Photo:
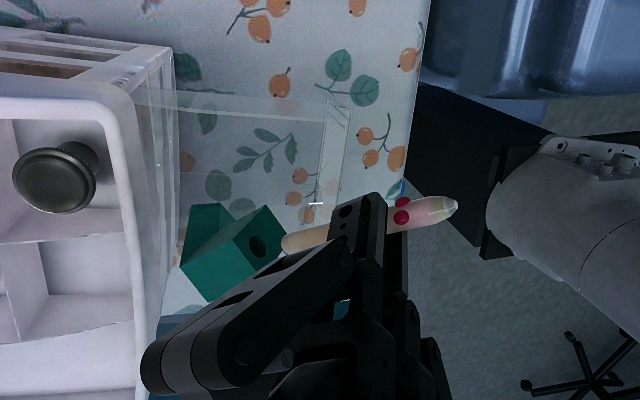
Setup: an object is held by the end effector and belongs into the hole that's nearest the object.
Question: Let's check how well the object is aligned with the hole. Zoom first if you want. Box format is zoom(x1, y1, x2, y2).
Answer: zoom(190, 170, 320, 300)
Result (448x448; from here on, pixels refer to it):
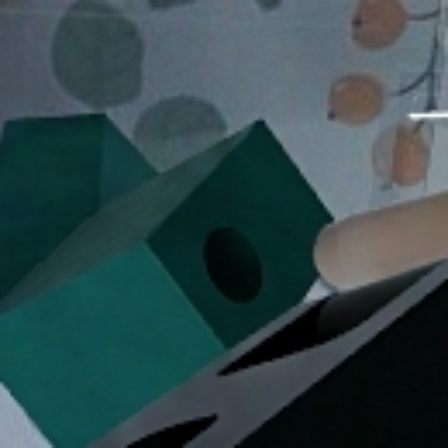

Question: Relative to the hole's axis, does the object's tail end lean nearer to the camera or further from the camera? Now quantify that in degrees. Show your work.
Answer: If it were straight, the object would be seen about 54° from end-on
It's seen about 47° from end-on
Its tail end leans 54 - 47 = 7° nearer to the camera, so its leading end points further from the camera
Answer: Nearer, 7°

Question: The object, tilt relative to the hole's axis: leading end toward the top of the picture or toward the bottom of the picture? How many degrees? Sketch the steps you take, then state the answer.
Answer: Leading end at (324, 259)
20 mm back along its center line: (424, 235)
If it were straight, that would be at (425, 211)
The difference has a component of 20.3 px toward the bottom of the picture
At about 6.97 px/mm, that's 20.3 / 6.97 = 2.9 mm
Its tail end leans asin(2.9 / 20) = 8° that way, so its leading end points toward the top of the picture
Answer: Up, 8°
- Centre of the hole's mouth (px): (233, 264)
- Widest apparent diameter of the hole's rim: 79 px
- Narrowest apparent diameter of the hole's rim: 52 px
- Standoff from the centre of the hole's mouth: 14.8 mm
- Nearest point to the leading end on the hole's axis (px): (302, 231)
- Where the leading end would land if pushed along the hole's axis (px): (254, 291)
